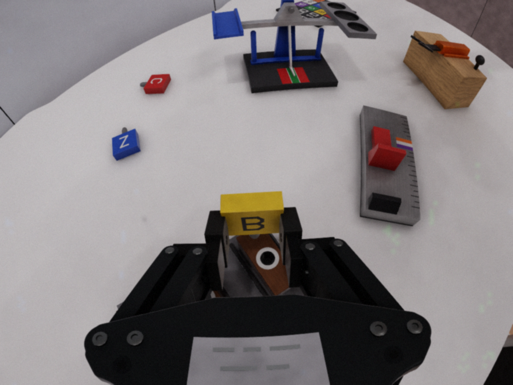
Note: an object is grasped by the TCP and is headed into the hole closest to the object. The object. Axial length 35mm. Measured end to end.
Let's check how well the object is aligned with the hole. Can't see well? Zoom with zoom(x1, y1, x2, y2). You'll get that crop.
zoom(220, 180, 320, 280)
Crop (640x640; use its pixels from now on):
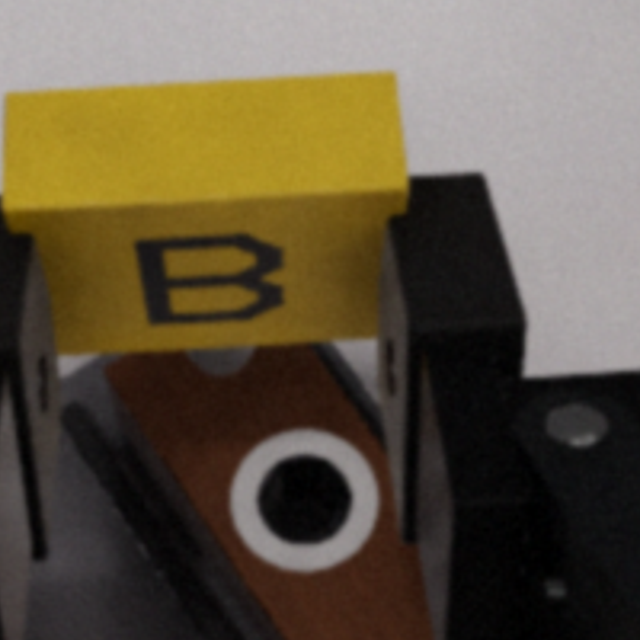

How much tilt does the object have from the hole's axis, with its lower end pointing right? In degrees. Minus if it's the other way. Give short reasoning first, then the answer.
Lower end at (220, 351)
30 mm back along its center line: (205, 175)
If it were straight, that would be at (208, 201)
The difference has a component of 3.2 px left
At about 14.98 px/mm, that's 3.2 / 14.98 = 0.2 mm
Its top leans asin(0.2 / 30) = 0° that way
=> 0

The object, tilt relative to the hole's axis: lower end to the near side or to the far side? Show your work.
Lower end at (220, 351)
30 mm back along its center line: (205, 175)
If it were straight, that would be at (208, 201)
The difference has a component of 25.8 px to the far side
At about 13.57 px/mm, that's 25.8 / 13.57 = 1.9 mm
Its top leans asin(1.9 / 30) = 4° that way, so its lower end points to the near side
=> near side

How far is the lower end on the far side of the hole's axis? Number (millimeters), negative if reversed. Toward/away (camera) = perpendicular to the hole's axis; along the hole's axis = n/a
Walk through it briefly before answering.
Lower end at (220, 351), hole at (304, 500)
Gap along the axis ≈ 24.3 mm
Pushed straight in, it lands at (227, 435)
Its miss has a component of 65.2 px to the far side
Scale that way ≈ 10.02 px/mm
Offset = 65.2 / 10.02 = 6.5 mm
=> 6.5
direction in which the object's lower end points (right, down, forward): [0.03, 0.54, 0.84]
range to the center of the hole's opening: 16.1 cm
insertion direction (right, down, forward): [0.02, 0.48, 0.88]
